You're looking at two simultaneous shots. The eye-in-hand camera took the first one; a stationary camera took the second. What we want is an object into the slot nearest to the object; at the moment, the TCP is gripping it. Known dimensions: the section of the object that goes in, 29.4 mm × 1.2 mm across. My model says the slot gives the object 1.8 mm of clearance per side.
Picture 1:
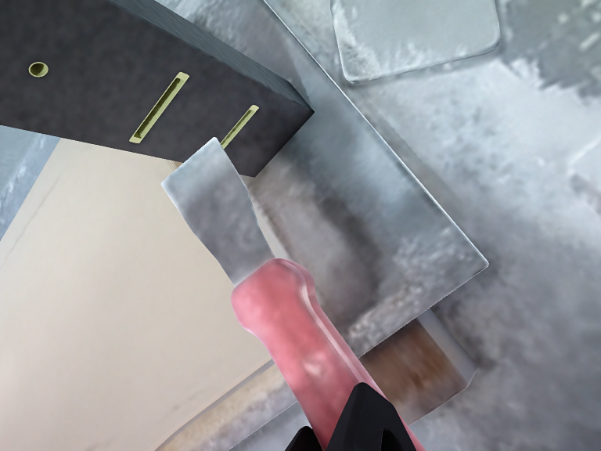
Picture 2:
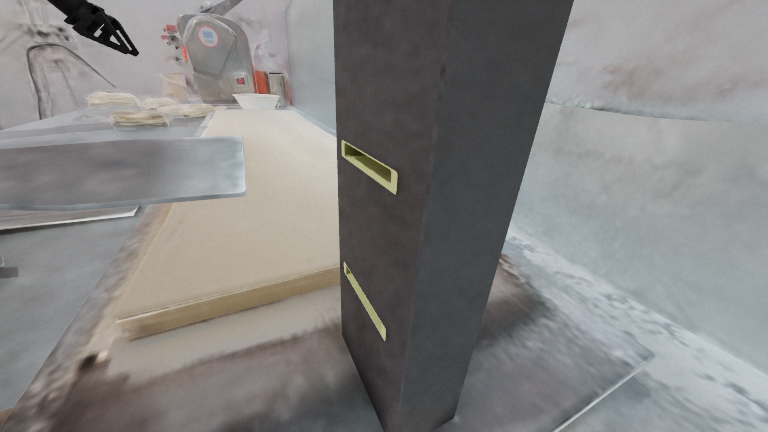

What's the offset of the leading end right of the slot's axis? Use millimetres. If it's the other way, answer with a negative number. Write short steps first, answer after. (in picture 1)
Leading end at (187, 159), slot at (158, 109)
Gap along the axis ≈ 30.0 mm
Pushed straight in, it lands at (153, 108)
Its miss has a component of 3.9 px left
Scale that way ≈ 2.42 px/mm
Offset = 3.9 / 2.42 = 1.6 mm
So: -1.6
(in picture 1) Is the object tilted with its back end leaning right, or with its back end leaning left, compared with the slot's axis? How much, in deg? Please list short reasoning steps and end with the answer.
Leading end at (187, 159)
50 mm back along its center line: (251, 262)
If it were straight, that would be at (253, 260)
The difference has a component of 2.9 px left
At about 2.86 px/mm, that's 2.9 / 2.86 = 1.0 mm
Its back end leans asin(1.0 / 50) = 1° that way, so its leading end points right
So: left, 1 deg
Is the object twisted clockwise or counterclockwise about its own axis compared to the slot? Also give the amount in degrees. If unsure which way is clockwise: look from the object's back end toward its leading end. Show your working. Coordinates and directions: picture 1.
Across its leading end, its midline runs from (161, 183) to (214, 135)
Matched to the slot, that would run from (166, 184) to (209, 133)
So it's rolled about 11° clockwise
So: clockwise, 11 deg
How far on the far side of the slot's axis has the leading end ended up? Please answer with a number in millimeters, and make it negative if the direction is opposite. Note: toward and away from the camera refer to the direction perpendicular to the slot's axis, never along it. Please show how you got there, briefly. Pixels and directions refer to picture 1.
Picture 1: leading end at (187, 159), slot at (158, 109)
Picture 2: leading end at (245, 160), slot at (363, 162)
Let g be the gap along the axis, d the offset away from picture 1's camera, and s the offset to the right in picture 1
s ≈ -1.6 mm
In picture 1 it looks 21.1 mm out along the axis: 0.75 g + 0.66 d = 21.1
In picture 2 it looks -2.6 mm across the axis (down is positive): 0.69 d + 0.73 s = -2.6
Solving: g = 30.0 mm, d = -2.1 mm
So: -2.1
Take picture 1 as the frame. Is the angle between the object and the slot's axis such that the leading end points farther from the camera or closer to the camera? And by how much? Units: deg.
closer, 1 deg
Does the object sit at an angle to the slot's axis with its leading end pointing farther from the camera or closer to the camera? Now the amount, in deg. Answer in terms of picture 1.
closer, 1 deg
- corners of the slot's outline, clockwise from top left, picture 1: (176, 77), (185, 80), (141, 138), (132, 136)
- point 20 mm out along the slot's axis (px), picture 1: (180, 142)
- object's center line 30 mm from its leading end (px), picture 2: (71, 171)
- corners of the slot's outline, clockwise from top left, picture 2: (344, 142), (391, 170), (390, 189), (344, 156)
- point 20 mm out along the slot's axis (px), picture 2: (291, 168)
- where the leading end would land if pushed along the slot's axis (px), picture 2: (363, 152)
